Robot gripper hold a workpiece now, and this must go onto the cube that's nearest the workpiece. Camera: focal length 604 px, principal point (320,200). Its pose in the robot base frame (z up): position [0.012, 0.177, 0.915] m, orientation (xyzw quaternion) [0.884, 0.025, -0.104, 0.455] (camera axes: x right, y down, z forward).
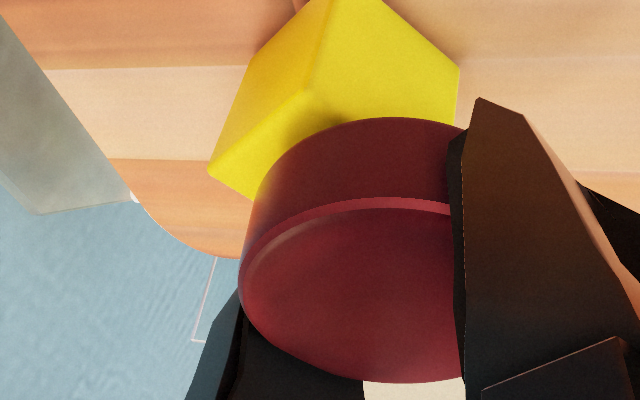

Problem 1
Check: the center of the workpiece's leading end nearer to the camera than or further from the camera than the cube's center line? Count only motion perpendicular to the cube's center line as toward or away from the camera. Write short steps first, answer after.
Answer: Leading end at (391,221), cube at (319,183)
Gap along the axis ≈ 5.5 mm
Pushed straight on, it lands at (396,192)
Its miss has a component of 8.0 px nearer to the camera
Scale that way ≈ 3.69 px/mm
Offset = 8.0 / 3.69 = 2.2 mm
So: Nearer

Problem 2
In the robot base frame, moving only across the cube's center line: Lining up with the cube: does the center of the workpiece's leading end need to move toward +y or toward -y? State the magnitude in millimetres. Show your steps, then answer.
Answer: Move to the right ≈ -12.4 mm, along [0.99, -0.13, 0.00]
Move further from the camera ≈ 2.2 mm, along [-0.13, -0.99, 0.00]
y: -12.4 × -0.13 + 2.2 × -0.99 = -0.6 mm
So: 0.6 mm -y

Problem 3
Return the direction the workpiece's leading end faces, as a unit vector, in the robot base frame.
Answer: [-0.12, -0.15, -0.98]

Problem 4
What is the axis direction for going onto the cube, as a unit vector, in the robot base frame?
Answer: [0.00, 0.00, -1.00]

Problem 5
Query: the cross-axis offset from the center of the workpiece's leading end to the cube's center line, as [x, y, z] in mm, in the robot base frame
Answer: [-12.6, -0.6, 0.0]

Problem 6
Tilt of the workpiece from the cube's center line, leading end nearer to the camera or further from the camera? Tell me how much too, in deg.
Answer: 10° further

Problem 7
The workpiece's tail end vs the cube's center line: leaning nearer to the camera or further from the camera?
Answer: Nearer
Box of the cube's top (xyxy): [201, 90, 448, 250]
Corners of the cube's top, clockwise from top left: (201,172), (303,90), (448,195), (330,250)
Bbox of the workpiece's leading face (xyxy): [256, 110, 534, 300]
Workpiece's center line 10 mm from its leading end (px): (390,273)
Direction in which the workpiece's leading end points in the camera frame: [0.10, -0.71, 0.69]
